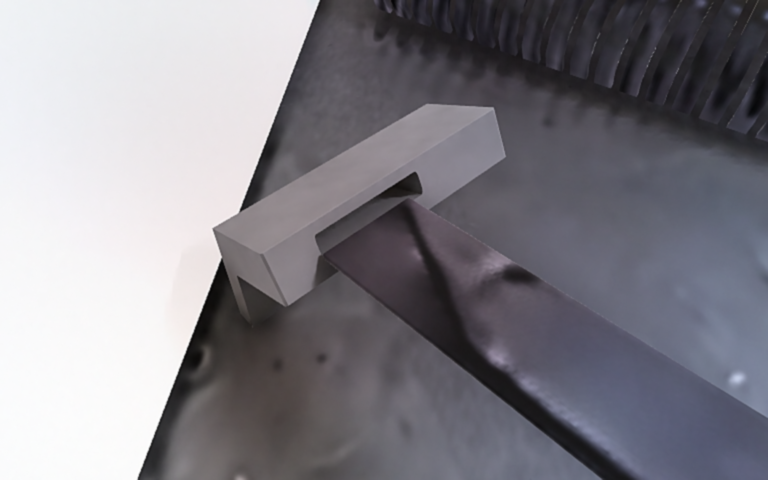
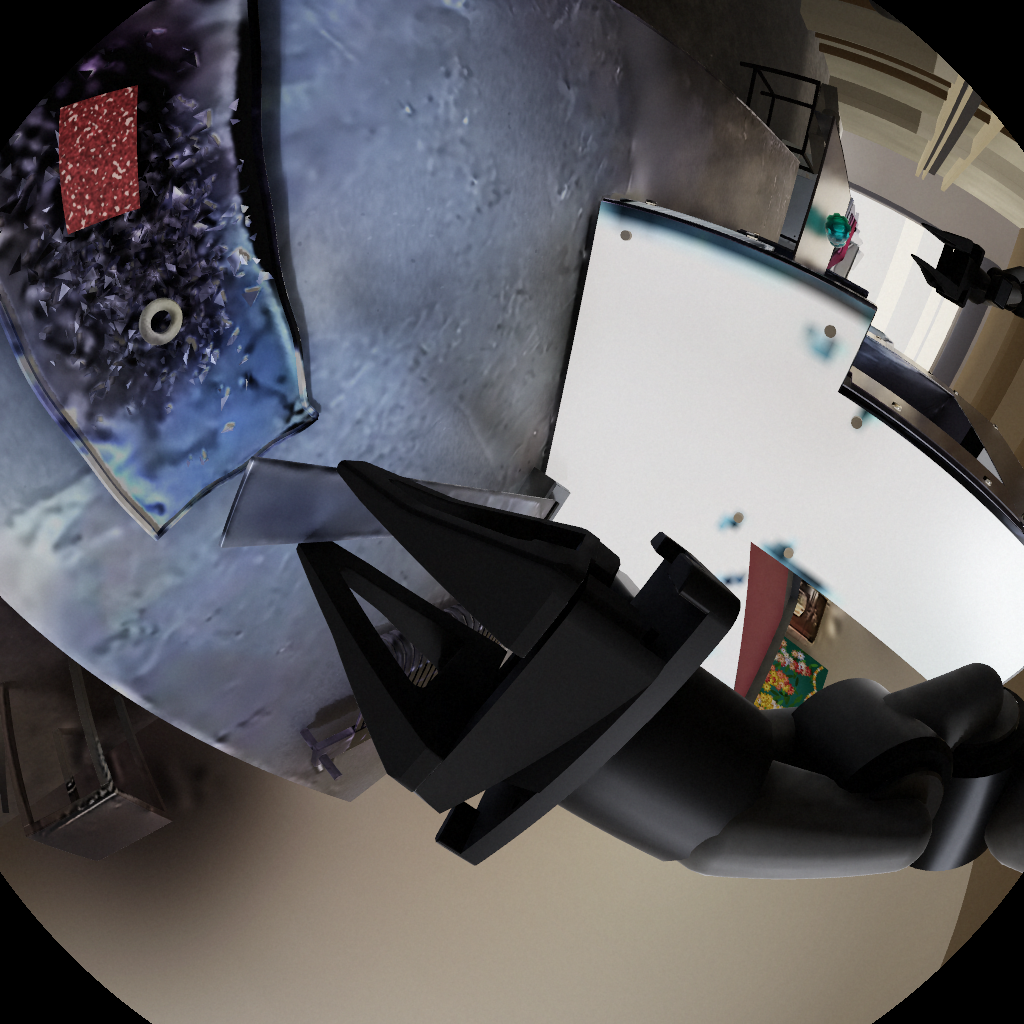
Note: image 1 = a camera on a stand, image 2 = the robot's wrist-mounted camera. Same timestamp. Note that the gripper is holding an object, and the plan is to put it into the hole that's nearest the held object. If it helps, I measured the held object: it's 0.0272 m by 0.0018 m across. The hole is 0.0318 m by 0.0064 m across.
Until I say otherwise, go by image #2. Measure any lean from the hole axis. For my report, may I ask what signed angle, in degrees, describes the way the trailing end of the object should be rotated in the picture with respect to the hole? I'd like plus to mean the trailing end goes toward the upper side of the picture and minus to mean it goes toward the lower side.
-9°

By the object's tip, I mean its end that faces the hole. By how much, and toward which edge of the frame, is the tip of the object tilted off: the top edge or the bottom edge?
9° toward the bottom edge

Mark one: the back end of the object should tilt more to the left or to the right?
right

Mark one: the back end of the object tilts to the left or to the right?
left

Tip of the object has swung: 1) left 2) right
2

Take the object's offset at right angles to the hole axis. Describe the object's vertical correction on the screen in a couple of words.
Move it down

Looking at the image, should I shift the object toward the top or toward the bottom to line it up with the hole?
Shift it toward the bottom of the image.
